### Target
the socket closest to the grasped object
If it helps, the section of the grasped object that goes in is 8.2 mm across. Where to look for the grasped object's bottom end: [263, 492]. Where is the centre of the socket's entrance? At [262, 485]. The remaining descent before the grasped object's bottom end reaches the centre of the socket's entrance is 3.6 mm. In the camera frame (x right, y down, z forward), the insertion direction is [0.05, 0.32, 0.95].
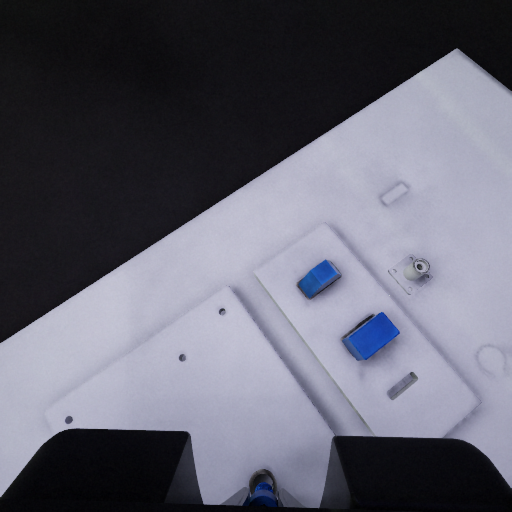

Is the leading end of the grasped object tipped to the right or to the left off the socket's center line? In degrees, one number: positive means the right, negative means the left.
0

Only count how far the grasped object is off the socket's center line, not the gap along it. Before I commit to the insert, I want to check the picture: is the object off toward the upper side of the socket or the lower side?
It's off toward the lower side in the picture.

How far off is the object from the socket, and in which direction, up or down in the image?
2 mm down

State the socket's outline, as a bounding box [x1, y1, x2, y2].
[252, 473, 273, 497]

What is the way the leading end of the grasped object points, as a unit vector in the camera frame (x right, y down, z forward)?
[0.04, 0.33, 0.94]

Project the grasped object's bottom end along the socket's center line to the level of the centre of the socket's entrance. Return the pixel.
[264, 490]

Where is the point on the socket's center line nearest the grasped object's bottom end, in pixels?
[262, 488]
